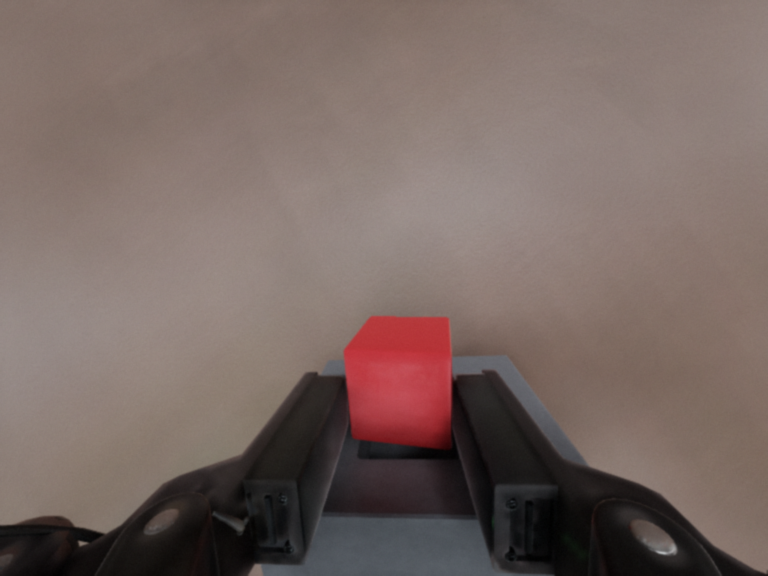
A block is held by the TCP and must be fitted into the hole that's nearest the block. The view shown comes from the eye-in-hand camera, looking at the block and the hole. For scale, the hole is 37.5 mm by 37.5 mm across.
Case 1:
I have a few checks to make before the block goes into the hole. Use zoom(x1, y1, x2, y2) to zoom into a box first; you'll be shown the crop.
zoom(270, 290, 530, 550)
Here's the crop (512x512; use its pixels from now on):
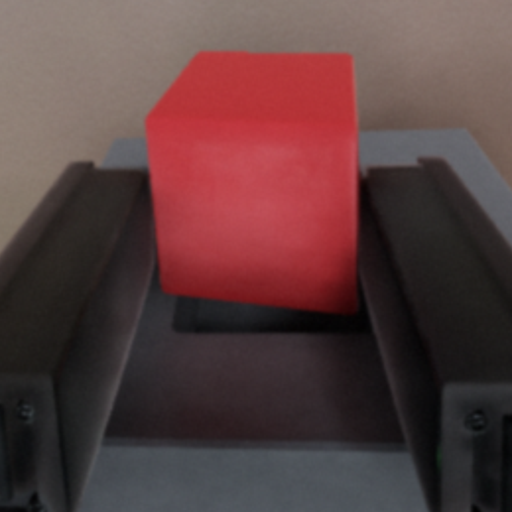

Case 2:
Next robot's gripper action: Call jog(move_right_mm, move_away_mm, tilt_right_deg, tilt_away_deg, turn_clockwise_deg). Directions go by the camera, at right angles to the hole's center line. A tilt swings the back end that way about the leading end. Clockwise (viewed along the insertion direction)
jog(1.9, -2.2, -1, -2, -8)

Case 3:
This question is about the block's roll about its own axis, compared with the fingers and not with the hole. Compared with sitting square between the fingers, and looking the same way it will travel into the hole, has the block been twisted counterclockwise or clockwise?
clockwise

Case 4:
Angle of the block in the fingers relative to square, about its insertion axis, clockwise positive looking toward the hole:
+8.4°

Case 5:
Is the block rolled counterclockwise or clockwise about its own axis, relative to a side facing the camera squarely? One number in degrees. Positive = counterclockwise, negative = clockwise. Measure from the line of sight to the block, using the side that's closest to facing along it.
-9.3
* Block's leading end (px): (268, 241)
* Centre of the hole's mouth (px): (278, 251)
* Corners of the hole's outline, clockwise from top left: (196, 195), (357, 192), (397, 333), (170, 333)
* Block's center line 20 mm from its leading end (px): (264, 151)
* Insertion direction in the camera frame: [0.07, 0.97, 0.25]

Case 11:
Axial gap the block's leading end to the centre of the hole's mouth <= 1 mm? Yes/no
Yes
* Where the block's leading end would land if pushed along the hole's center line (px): (268, 244)
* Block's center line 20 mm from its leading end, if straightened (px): (263, 153)
